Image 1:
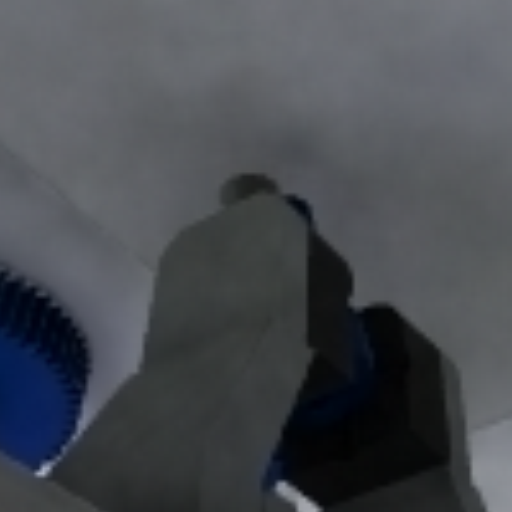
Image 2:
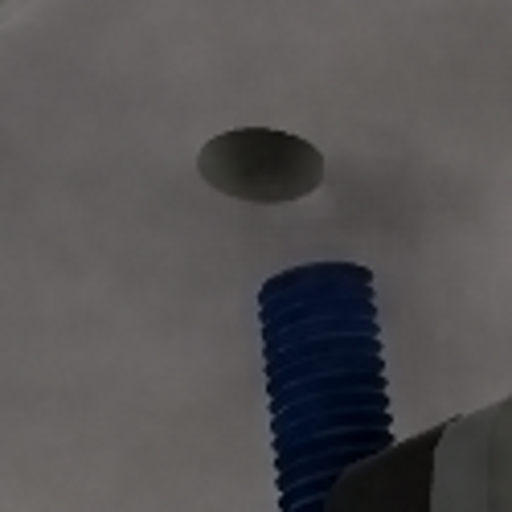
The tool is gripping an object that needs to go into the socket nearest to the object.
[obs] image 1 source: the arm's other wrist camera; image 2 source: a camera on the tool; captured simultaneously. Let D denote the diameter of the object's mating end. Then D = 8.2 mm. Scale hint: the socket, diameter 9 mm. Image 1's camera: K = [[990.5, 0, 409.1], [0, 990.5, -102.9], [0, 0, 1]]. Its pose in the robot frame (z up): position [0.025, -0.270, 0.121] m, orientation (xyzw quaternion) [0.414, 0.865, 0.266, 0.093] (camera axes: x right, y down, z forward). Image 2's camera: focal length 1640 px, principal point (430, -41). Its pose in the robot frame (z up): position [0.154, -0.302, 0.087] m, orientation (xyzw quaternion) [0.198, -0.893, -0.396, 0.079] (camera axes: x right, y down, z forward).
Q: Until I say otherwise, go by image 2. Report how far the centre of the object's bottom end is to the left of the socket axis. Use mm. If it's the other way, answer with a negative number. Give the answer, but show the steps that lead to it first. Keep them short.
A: Leading end at (315, 282), socket at (261, 168)
Gap along the axis ≈ 6.6 mm
Pushed straight in, it lands at (320, 203)
Its miss has a component of 62.1 px to the right
Scale that way ≈ 13.93 px/mm
Offset = 62.1 / 13.93 = 4.5 mm
Answer: -4.5
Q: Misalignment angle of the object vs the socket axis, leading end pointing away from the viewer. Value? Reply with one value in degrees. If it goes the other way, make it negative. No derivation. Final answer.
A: -10
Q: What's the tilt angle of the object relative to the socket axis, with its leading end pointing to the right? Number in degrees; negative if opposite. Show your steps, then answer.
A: Leading end at (315, 282)
10 mm back along its center line: (331, 422)
If it were straight, that would be at (305, 413)
The difference has a component of 27.3 px to the right
At about 15.03 px/mm, that's 27.3 / 15.03 = 1.8 mm
Its tail end leans asin(1.8 / 10) = 10° that way, so its leading end points to the left
Answer: -10
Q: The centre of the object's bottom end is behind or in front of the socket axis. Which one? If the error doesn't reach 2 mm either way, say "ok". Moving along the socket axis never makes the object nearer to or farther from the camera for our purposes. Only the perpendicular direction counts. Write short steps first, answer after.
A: Image 2: leading end at (315, 282), socket at (261, 168)
Image 1: leading end at (282, 218), socket at (250, 196)
Let g be the gap along the axis, d the offset away from image 2's camera, and s the offset to the right in image 2
s ≈ 4.5 mm
In image 2 it looks 7.6 mm out along the axis: 0.82 g + 0.57 d - 0.01 s = 7.6
In image 1 it looks 4.7 mm across the axis (right is positive): 0.97 d + 0.22 s = 4.7
Solving: g = 6.7 mm, d = 3.8 mm
Answer: Behind
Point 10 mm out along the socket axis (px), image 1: (244, 253)
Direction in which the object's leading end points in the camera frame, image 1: [-0.27, -0.42, 0.86]
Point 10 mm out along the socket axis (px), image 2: (248, 291)
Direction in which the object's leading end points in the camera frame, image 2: [-0.15, -0.84, 0.52]
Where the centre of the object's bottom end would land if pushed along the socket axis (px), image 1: (284, 181)
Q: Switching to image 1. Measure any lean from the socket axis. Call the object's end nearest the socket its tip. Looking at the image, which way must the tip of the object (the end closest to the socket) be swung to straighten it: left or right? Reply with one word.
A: right
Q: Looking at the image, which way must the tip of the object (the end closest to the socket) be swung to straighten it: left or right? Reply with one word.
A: right
